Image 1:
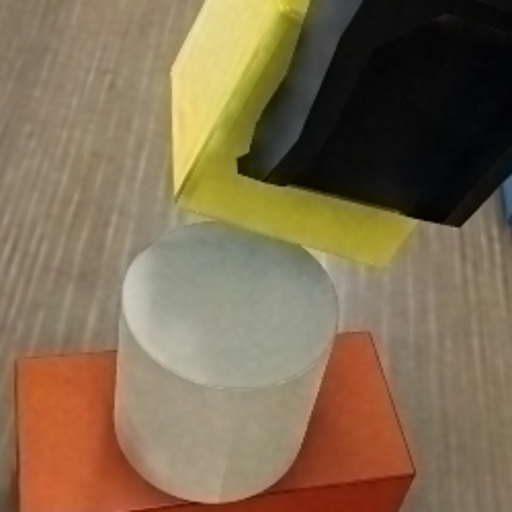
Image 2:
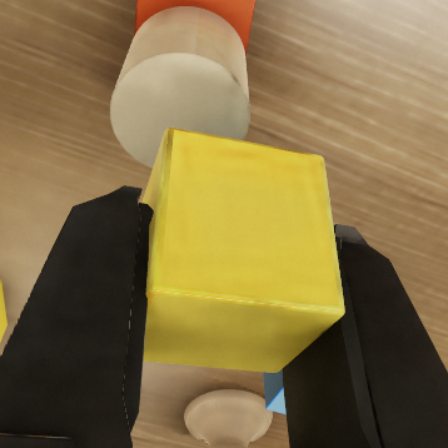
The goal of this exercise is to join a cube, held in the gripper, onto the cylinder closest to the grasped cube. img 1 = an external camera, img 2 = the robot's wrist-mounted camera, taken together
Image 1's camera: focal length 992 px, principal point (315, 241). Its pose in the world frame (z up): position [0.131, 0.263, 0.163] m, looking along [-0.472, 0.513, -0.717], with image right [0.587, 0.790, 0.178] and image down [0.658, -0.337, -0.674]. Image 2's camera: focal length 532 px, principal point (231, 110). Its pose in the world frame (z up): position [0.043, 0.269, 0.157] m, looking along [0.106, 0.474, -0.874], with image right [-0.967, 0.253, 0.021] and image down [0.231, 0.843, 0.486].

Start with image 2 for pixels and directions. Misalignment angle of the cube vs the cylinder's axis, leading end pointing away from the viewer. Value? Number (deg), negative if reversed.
-18

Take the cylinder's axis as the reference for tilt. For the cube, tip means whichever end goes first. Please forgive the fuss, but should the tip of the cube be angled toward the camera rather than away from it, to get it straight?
No

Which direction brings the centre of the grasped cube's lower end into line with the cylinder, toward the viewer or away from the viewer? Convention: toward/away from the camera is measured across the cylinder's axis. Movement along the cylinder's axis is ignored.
toward

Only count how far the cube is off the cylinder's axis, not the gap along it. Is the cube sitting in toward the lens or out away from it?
out
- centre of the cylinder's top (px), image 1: (232, 297)
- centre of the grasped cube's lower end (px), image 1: (272, 167)
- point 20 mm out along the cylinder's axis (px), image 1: (252, 193)
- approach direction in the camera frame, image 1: [-0.18, 0.67, 0.72]
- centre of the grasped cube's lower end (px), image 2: (225, 185)
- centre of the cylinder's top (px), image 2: (180, 118)
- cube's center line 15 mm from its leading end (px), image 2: (225, 256)
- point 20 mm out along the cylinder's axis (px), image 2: (173, 174)
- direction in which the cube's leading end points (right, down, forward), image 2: [0.00, -0.74, 0.68]
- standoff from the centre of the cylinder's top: 14.3 mm
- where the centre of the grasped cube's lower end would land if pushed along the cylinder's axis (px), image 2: (224, 145)
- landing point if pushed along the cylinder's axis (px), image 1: (257, 239)

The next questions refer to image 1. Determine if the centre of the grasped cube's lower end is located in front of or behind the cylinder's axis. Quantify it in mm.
11.5 mm behind

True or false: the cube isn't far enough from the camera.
False

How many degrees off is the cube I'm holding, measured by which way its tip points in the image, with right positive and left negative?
-17°
